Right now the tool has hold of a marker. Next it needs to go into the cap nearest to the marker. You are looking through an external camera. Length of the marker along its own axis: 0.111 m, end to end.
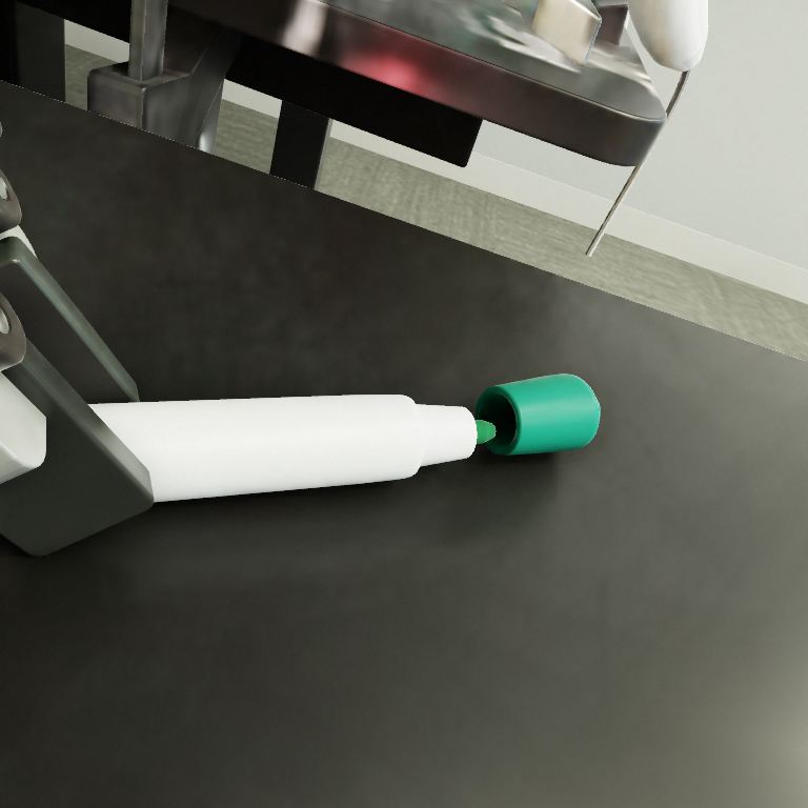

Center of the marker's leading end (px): [492, 430]
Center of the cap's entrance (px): [496, 421]
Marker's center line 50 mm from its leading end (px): [268, 444]
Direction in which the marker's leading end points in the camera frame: [0.91, -0.04, 0.42]
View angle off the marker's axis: 58°
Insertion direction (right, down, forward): [0.87, -0.09, 0.49]
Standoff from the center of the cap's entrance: 3 mm
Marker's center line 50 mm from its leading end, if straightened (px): [275, 460]
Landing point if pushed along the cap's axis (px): [504, 429]
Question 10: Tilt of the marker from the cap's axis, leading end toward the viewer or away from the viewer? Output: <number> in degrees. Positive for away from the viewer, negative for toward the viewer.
-4
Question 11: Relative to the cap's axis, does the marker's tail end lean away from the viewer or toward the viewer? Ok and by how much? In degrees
Away, 4°
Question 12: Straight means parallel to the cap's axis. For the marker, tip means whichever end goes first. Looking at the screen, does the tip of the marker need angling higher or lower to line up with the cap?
Higher
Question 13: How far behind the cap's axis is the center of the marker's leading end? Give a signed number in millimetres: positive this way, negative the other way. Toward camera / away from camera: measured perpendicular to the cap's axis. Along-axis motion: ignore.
-3
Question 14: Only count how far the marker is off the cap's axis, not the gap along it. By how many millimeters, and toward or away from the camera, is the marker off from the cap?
3 mm toward the camera.
